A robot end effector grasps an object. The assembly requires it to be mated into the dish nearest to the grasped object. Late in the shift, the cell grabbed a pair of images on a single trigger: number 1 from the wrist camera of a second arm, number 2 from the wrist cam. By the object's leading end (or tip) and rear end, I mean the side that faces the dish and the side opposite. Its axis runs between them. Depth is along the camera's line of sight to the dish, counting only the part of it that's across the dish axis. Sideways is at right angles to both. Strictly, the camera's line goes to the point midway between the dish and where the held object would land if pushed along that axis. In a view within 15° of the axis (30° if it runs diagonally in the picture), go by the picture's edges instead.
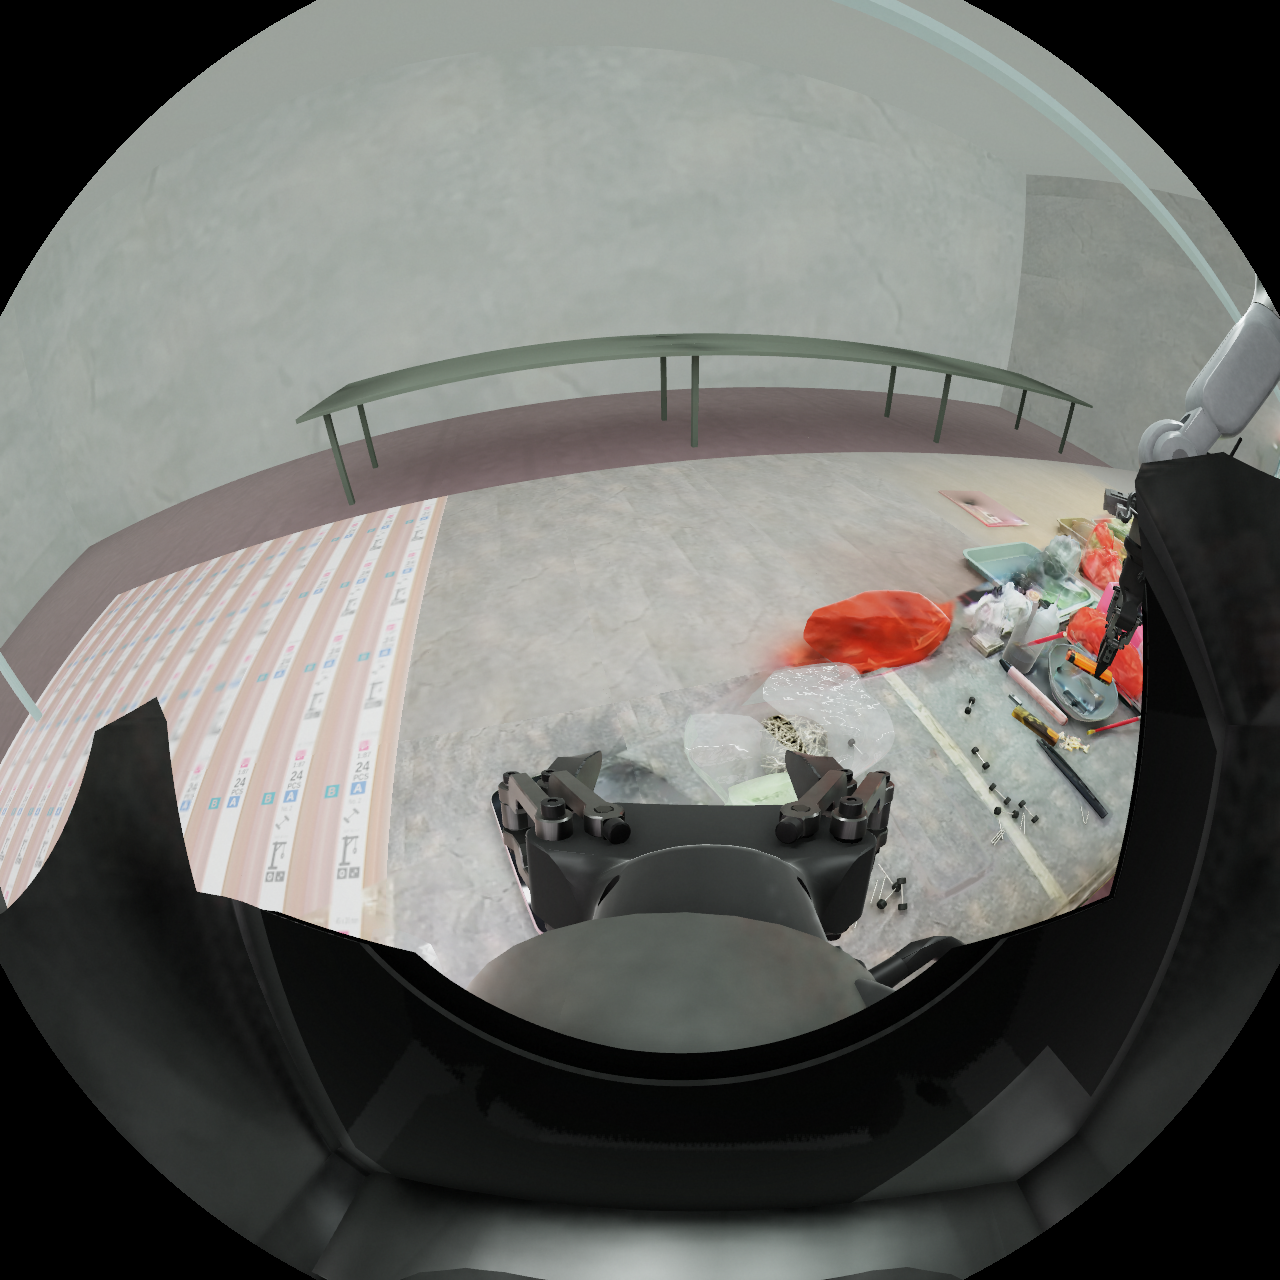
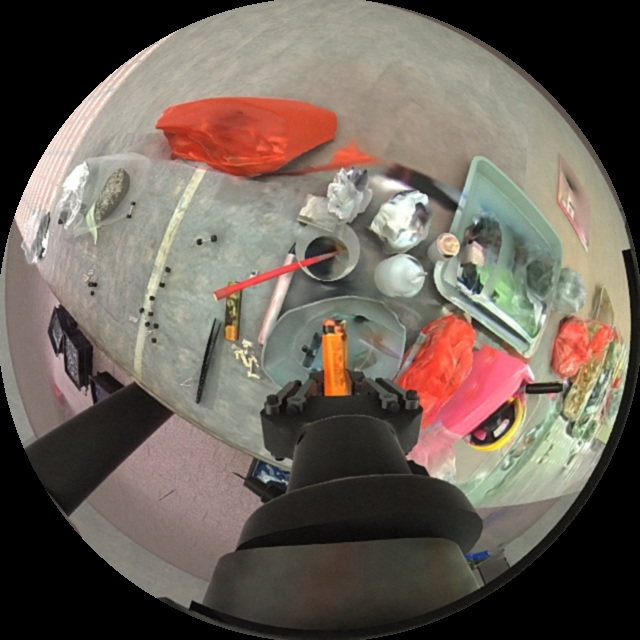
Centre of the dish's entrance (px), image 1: (1082, 679)
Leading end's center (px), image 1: (1087, 668)
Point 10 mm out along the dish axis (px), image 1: (1085, 674)
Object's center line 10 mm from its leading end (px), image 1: (1091, 663)
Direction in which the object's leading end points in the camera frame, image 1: [0.04, 0.77, 0.64]
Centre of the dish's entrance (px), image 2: (334, 353)
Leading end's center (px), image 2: (334, 358)
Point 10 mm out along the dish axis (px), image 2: (334, 356)
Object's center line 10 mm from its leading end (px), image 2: (335, 361)
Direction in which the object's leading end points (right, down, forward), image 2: [0.03, -0.15, 0.99]
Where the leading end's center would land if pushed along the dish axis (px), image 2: (333, 352)
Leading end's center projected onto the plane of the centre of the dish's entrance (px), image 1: (1081, 679)
